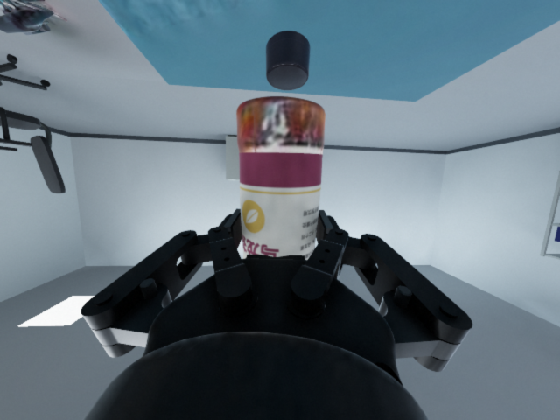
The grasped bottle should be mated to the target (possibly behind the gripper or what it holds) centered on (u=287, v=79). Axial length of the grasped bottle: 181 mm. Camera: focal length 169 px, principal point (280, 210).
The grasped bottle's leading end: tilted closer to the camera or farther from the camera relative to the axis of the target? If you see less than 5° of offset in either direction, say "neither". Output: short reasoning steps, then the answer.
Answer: If it were straight, the grasped bottle would be seen about 66° from end-on
It's seen about 76° from end-on
Its back end leans 76 - 66 = 10° farther from the camera, so its leading end points closer to the camera
=> Closer
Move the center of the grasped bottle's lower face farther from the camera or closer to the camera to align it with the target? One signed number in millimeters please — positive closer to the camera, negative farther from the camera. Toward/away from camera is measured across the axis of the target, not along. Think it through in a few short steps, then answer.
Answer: Leading end at (280, 108), target at (287, 79)
Gap along the axis ≈ 20.4 mm
Pushed straight on, it lands at (281, 77)
Its miss has a component of 1.5 px closer to the camera
Scale that way ≈ 0.91 px/mm
Offset = 1.5 / 0.91 = 1.6 mm
=> -1.6
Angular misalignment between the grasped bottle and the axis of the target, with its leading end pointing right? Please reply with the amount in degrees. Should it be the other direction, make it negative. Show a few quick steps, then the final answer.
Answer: Leading end at (280, 108)
50 mm back along its center line: (279, 178)
If it were straight, that would be at (278, 178)
The difference has a component of 0.6 px right
At about 1.28 px/mm, that's 0.6 / 1.28 = 0.5 mm
Its back end leans asin(0.5 / 50) = 1° that way, so its leading end points left
=> -1
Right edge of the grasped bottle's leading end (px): (321, 109)
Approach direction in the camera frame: [0.03, -0.99, -0.13]
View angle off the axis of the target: 59°
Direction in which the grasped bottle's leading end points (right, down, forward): [0.02, -0.96, -0.29]
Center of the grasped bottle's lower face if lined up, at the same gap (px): (286, 109)
